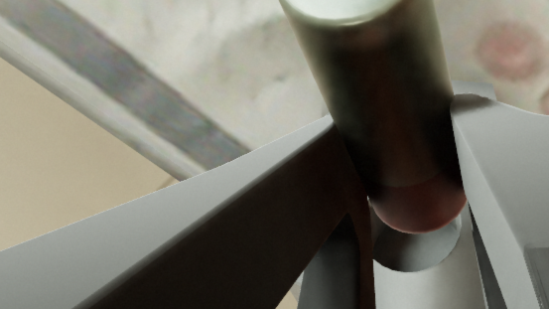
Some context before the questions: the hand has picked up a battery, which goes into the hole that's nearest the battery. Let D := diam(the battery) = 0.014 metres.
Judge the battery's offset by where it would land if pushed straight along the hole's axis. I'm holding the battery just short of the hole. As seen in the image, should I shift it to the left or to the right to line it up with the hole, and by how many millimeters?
To the left, 3 mm
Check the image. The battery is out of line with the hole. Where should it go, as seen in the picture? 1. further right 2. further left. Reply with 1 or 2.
2
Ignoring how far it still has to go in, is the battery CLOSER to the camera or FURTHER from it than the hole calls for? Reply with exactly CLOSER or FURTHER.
CLOSER
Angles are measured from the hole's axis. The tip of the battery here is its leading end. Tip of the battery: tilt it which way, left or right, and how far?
3.3° to the left
